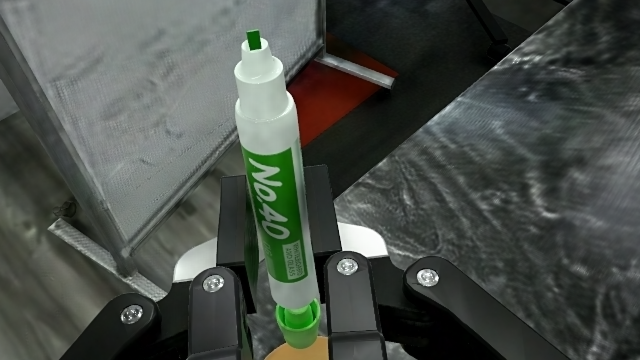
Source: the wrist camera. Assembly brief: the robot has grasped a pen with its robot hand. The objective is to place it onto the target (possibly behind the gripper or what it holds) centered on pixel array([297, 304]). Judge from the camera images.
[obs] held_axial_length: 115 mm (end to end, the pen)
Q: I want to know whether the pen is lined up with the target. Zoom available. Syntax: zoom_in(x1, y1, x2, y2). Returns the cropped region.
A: zoom_in(230, 240, 330, 340)
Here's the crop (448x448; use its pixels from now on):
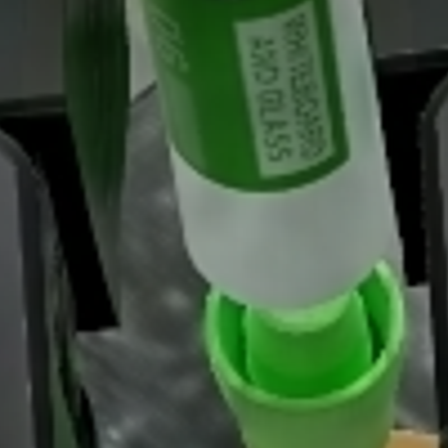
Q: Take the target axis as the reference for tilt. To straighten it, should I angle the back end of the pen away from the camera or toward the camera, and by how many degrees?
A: Toward the camera, 4 degrees
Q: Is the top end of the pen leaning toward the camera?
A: No
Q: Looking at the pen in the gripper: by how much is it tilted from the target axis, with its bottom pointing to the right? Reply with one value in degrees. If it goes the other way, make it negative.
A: 1
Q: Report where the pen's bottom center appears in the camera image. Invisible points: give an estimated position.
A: [290, 219]
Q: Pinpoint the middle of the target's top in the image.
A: [300, 290]
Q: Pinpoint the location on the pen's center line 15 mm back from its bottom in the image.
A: [274, 122]
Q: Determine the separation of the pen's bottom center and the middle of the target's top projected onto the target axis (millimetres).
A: 15
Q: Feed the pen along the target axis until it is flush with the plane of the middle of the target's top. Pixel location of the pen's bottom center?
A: [300, 296]
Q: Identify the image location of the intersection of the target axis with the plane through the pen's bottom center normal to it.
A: [290, 212]
